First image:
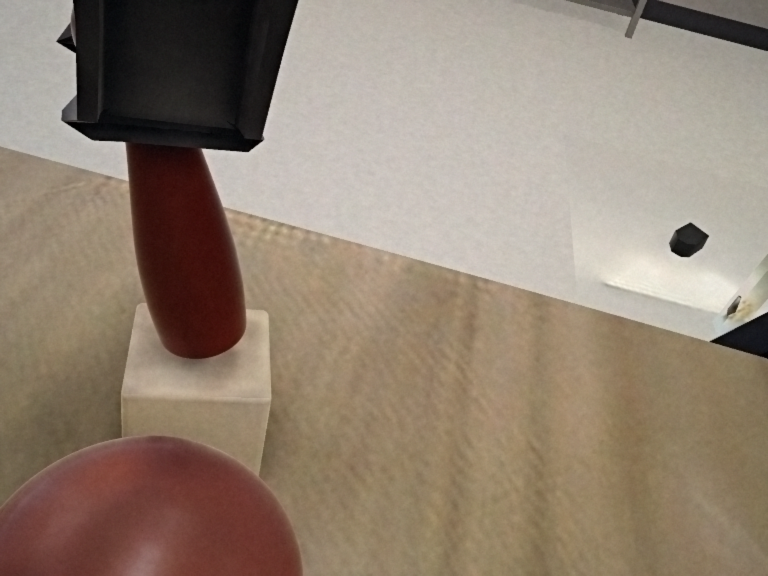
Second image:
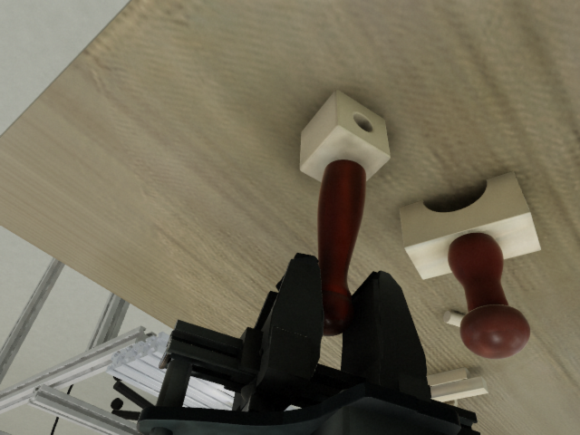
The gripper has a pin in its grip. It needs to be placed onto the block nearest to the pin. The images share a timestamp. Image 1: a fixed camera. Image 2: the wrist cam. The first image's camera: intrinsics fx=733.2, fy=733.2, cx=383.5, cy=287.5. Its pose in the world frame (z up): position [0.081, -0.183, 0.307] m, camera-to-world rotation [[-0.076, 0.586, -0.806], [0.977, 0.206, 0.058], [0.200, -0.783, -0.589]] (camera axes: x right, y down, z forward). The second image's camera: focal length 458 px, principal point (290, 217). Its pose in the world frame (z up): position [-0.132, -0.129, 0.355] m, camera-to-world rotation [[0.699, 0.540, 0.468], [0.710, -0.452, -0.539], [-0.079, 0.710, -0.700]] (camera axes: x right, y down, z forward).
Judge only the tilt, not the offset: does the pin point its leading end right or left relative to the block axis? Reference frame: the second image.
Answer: Right
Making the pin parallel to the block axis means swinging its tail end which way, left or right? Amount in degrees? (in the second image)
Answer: Right, 5.9°
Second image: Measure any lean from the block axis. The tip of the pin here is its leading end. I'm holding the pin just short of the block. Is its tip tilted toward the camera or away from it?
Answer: Toward the camera.
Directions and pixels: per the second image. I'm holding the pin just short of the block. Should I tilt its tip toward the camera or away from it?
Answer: Away from the camera.
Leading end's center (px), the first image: (203, 330)
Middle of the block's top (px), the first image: (201, 346)
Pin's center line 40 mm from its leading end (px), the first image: (166, 163)
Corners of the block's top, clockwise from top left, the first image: (136, 299), (269, 307), (272, 397), (120, 392)
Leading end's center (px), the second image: (345, 172)
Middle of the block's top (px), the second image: (344, 165)
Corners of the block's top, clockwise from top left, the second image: (337, 126), (391, 158), (349, 199), (298, 171)
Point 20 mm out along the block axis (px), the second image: (344, 196)
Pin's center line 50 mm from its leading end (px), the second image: (331, 277)
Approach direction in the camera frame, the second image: [0.08, -0.71, 0.70]
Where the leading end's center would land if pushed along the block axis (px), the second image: (345, 165)
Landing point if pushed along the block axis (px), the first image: (202, 347)
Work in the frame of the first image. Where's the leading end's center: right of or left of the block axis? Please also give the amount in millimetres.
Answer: 0 mm
